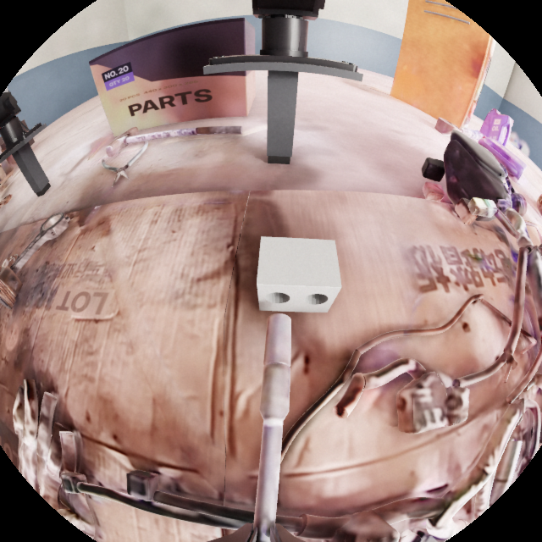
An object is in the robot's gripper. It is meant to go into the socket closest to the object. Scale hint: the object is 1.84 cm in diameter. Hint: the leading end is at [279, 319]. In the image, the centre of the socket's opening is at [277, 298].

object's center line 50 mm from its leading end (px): [275, 382]
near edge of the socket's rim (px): [277, 292]
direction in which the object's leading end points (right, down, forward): [0.06, -0.71, 0.70]
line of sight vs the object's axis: 58°
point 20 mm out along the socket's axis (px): [276, 322]
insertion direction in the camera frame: [0.05, -0.84, 0.54]
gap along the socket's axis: 16 mm
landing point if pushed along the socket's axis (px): [279, 300]

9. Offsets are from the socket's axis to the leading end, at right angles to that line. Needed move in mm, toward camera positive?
5 mm

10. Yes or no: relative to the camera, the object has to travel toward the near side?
Yes

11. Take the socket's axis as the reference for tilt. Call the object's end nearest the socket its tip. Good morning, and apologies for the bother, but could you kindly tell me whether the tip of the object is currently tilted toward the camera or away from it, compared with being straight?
Away

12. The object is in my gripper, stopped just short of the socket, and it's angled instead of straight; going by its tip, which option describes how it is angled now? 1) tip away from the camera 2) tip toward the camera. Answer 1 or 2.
1
